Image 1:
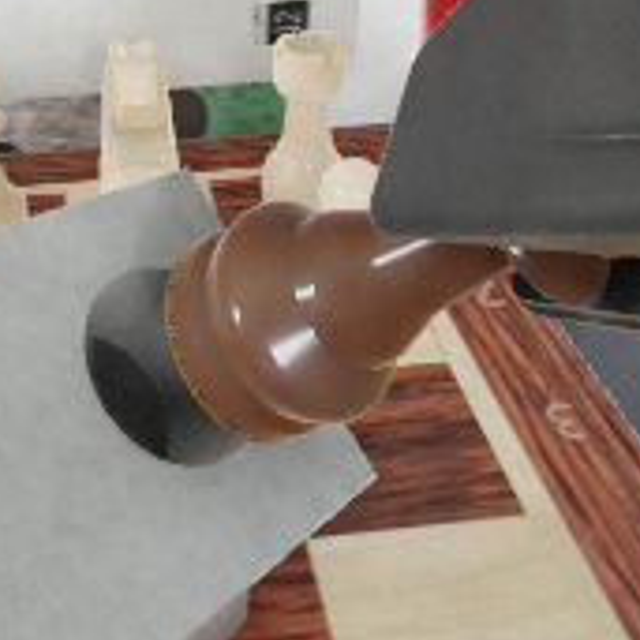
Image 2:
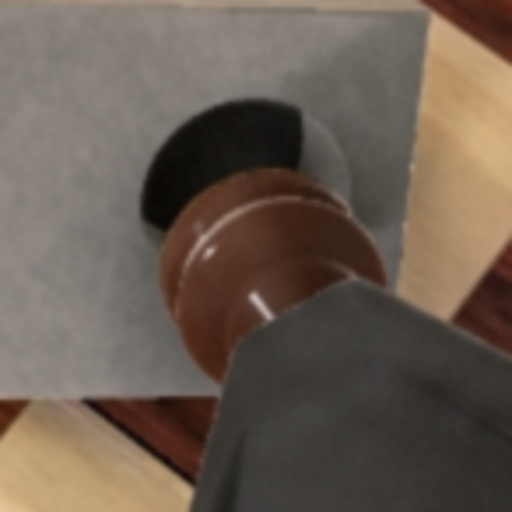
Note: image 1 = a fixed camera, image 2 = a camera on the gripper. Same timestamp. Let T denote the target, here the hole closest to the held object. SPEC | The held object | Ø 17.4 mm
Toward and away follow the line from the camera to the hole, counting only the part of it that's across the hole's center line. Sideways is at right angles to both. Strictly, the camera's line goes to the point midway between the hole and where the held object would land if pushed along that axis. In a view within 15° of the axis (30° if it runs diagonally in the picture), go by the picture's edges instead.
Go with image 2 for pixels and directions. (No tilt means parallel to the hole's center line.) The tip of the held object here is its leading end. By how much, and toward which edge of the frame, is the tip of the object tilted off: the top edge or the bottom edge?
6° toward the top edge
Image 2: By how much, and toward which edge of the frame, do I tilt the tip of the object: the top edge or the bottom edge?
6° toward the bottom edge
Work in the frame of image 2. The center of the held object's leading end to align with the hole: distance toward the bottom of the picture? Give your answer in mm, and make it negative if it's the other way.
-1.5
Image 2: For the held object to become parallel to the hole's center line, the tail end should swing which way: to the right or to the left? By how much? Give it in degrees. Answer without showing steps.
3° left
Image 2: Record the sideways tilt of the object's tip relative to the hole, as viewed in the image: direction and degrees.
Left, 3°
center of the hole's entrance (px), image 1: (177, 362)
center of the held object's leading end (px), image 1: (248, 336)
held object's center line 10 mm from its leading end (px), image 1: (342, 292)
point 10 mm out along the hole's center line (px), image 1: (244, 317)
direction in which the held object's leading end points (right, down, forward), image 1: [-0.62, 0.40, 0.68]
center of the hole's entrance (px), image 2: (246, 201)
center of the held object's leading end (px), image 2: (259, 262)
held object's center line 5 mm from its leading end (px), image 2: (276, 290)
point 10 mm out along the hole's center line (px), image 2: (274, 242)
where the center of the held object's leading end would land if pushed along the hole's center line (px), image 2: (230, 218)
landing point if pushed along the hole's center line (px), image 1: (176, 383)
